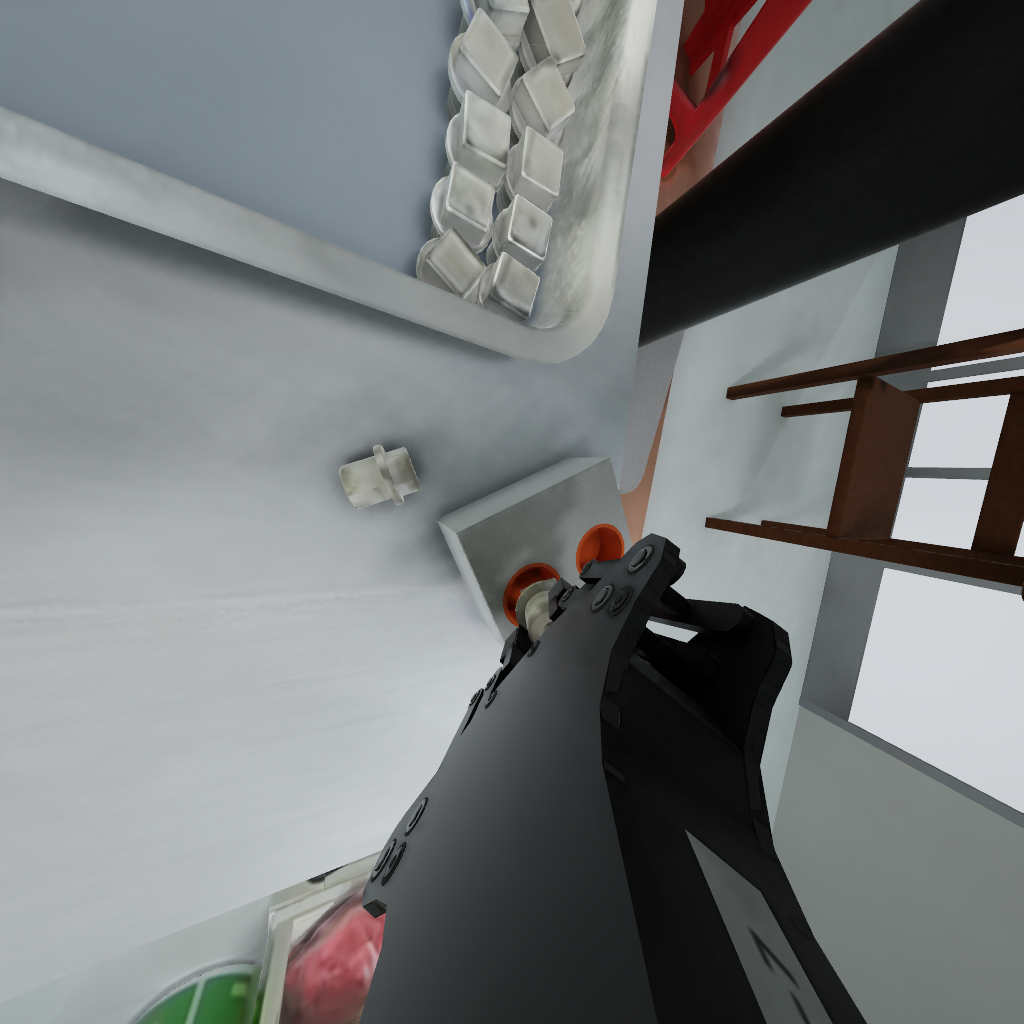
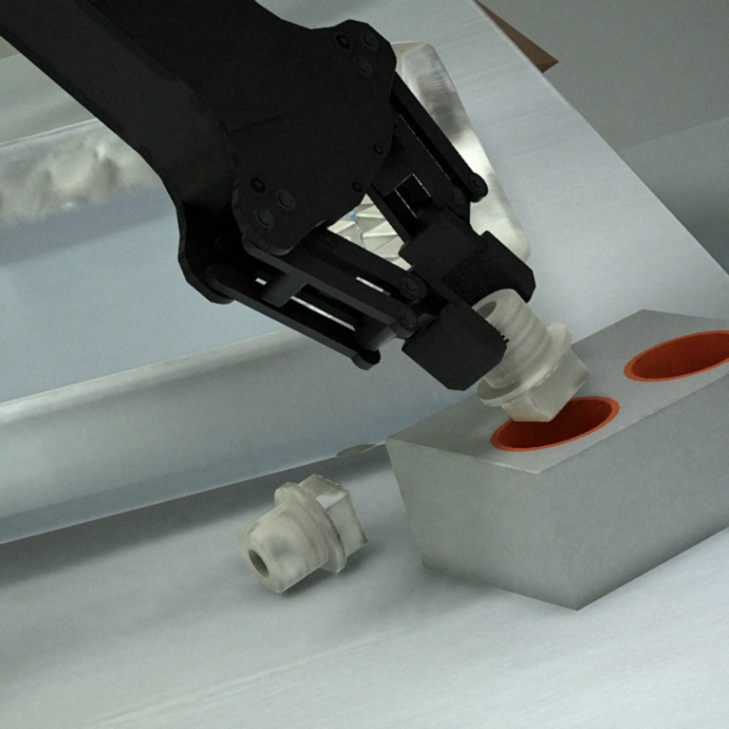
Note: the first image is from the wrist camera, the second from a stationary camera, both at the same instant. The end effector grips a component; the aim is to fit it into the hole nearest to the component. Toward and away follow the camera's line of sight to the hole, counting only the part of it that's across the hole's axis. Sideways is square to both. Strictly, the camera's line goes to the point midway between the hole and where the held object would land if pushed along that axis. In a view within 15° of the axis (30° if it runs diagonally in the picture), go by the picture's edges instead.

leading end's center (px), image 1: (543, 599)
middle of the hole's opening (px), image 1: (534, 595)
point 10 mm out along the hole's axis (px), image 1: (544, 604)
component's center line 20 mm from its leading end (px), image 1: (550, 620)
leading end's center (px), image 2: (553, 398)
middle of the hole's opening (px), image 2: (554, 423)
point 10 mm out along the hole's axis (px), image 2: (544, 386)
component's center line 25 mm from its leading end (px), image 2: (492, 325)
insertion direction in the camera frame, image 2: [0.28, 0.92, 0.28]
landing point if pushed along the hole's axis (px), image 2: (560, 421)
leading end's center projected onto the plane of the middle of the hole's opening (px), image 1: (536, 594)
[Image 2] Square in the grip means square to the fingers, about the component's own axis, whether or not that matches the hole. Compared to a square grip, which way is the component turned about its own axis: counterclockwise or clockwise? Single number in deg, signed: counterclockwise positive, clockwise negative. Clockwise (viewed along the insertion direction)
-30
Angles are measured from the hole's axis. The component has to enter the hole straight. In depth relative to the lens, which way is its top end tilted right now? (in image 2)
Toward the lens
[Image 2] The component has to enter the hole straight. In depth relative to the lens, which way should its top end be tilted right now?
Away from the lens
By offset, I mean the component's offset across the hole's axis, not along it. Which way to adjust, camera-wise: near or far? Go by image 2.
Near.
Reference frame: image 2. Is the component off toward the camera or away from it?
away
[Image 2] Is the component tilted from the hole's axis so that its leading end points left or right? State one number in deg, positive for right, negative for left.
22
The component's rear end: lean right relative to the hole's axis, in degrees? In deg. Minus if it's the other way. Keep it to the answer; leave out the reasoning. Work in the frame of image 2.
-22
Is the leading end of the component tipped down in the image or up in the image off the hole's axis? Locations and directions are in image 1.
up
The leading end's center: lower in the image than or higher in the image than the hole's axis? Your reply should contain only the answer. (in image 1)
higher
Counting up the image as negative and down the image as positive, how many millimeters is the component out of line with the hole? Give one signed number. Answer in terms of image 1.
-1.3 mm
